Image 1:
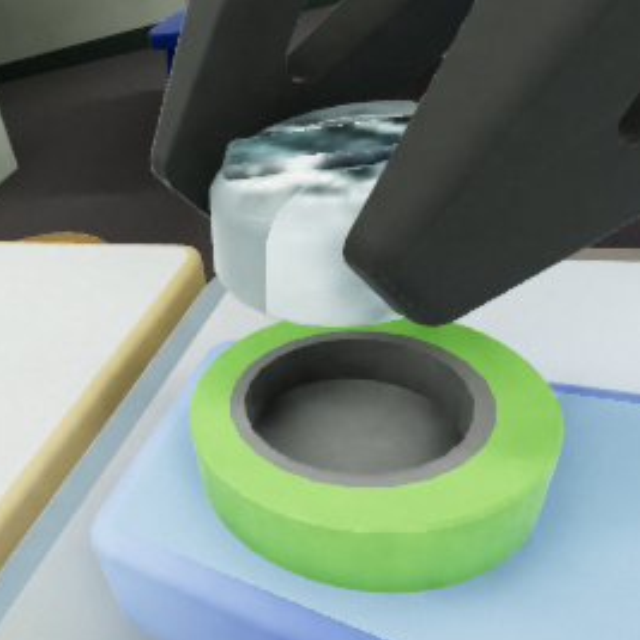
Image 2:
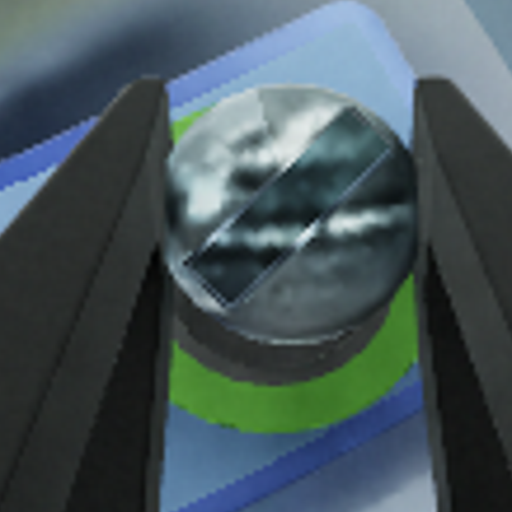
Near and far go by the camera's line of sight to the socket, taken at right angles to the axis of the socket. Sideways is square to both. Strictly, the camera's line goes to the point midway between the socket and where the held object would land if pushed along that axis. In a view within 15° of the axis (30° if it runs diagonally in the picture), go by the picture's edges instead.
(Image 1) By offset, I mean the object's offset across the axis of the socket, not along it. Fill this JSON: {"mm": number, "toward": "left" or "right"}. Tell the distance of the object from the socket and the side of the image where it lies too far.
{"mm": 1, "toward": "left"}
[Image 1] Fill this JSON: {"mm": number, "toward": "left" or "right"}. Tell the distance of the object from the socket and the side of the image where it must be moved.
{"mm": 1, "toward": "right"}
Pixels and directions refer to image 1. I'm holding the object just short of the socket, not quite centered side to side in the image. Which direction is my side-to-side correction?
Rightward.
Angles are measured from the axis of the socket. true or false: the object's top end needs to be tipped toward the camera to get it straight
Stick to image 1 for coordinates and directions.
false
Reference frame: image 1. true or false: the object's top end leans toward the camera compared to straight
true
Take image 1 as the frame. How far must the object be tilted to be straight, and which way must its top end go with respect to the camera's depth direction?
3 degrees, top end away from the camera
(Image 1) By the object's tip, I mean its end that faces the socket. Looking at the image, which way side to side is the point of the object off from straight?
Left
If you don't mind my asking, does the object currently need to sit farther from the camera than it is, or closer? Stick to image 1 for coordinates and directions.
farther
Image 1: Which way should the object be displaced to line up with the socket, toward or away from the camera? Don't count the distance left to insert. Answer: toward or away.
away
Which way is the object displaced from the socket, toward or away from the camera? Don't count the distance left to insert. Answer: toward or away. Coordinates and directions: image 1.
toward
